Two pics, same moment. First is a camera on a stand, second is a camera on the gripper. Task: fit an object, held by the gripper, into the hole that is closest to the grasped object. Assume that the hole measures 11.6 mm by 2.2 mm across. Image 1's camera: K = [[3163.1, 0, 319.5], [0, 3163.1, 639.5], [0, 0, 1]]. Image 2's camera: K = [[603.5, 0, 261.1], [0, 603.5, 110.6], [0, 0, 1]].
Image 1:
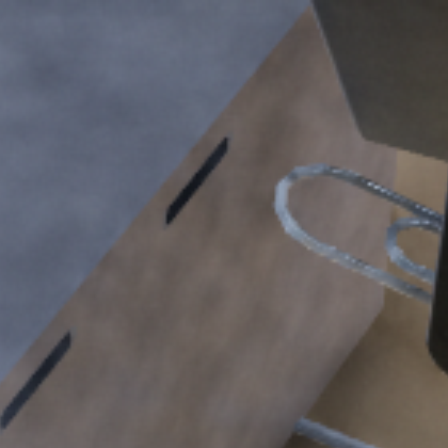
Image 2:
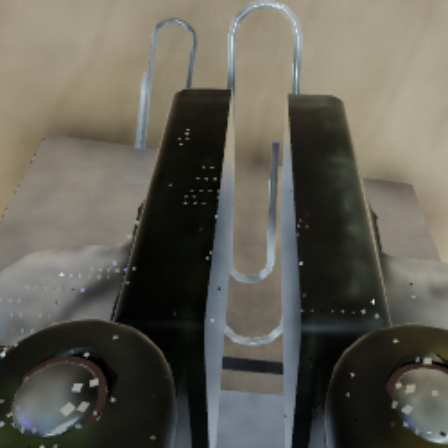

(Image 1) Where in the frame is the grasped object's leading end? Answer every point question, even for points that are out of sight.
(276, 184)

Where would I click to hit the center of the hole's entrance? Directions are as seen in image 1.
(197, 180)

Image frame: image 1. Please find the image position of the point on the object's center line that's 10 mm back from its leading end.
(381, 234)

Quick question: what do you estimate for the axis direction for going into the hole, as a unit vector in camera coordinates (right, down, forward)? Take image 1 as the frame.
[-0.89, -0.37, 0.25]

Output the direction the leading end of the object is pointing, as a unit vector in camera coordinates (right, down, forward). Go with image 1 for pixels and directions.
[-0.91, -0.42, -0.03]

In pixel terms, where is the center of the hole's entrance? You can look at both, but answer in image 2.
(248, 365)

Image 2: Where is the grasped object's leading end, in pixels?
(252, 345)

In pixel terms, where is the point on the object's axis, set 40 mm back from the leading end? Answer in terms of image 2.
(259, 72)

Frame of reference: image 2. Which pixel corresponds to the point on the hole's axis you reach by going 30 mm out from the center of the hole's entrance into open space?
(287, 215)

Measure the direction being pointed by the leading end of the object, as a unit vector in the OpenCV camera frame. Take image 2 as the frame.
[-0.03, 0.96, 0.28]

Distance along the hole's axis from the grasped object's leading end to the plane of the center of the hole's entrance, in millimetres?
7.3 mm

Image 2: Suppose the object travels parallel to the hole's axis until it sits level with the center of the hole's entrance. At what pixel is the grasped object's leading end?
(243, 377)

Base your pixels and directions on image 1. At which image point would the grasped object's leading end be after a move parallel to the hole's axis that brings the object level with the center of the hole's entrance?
(202, 156)

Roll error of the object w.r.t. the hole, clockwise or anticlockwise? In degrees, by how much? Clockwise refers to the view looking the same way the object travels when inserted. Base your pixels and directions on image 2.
clockwise, 1.3 degrees

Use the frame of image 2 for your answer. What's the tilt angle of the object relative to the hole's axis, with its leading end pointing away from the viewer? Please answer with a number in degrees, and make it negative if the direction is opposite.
-12.5

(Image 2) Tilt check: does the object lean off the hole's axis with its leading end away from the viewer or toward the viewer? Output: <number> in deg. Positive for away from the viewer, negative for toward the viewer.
-12.5

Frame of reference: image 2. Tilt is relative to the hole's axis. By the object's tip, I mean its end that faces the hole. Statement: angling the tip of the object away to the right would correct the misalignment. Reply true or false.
false

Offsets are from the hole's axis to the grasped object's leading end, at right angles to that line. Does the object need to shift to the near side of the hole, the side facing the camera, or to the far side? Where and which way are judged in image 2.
far

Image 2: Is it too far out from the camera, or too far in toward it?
Too far in toward the camera, 2.3 mm.

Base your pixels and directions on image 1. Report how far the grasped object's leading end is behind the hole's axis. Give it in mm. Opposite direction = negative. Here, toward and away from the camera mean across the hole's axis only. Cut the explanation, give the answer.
-1.0

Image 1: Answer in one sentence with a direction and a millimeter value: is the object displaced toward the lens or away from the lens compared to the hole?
It is displaced 1.0 mm toward the lens.

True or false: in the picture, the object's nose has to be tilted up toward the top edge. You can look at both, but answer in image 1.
False

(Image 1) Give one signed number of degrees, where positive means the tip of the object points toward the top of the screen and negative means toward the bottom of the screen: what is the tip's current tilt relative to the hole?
4.4
